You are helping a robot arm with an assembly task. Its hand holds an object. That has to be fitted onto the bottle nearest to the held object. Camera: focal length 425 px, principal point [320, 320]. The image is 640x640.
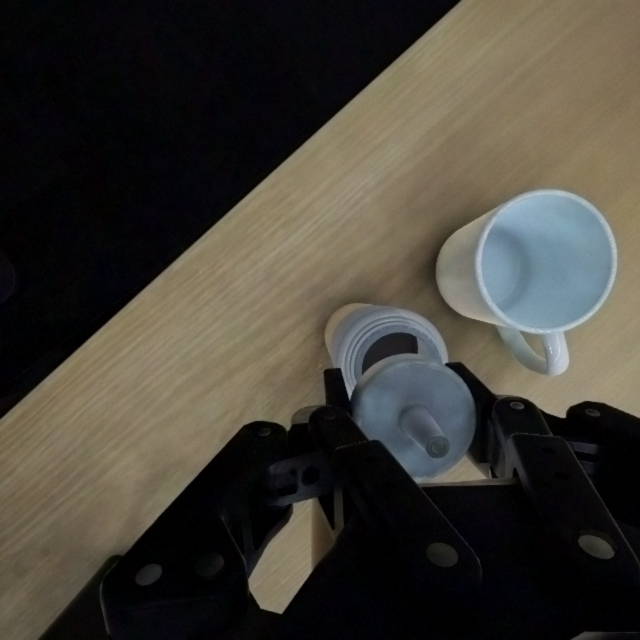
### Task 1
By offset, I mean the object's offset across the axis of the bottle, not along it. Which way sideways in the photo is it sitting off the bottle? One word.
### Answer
left

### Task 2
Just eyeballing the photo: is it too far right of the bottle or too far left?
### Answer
It's too far left.

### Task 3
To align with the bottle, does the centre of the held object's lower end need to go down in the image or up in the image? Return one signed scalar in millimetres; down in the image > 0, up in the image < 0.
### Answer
-9.8

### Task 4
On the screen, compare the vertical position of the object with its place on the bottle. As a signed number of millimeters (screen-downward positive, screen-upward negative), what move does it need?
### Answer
-9.8 mm
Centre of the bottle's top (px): [399, 370]
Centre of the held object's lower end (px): [407, 411]
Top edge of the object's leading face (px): [408, 352]
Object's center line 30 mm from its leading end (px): [434, 442]
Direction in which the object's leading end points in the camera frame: [-0.03, -0.06, 1.00]
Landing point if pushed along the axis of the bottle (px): [392, 394]
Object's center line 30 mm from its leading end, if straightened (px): [433, 442]
